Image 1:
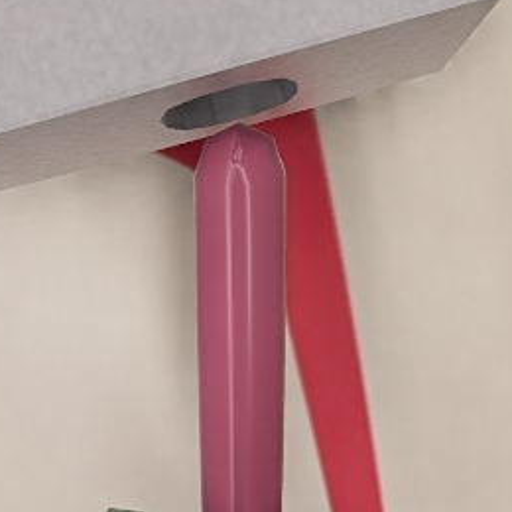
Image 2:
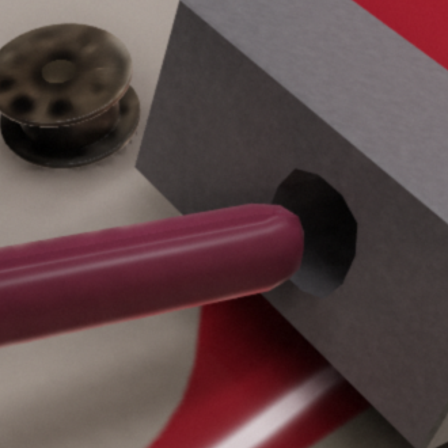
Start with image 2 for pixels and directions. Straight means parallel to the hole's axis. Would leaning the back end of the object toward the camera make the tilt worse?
No
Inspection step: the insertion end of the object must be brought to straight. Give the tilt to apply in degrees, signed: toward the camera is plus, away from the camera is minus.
-19°
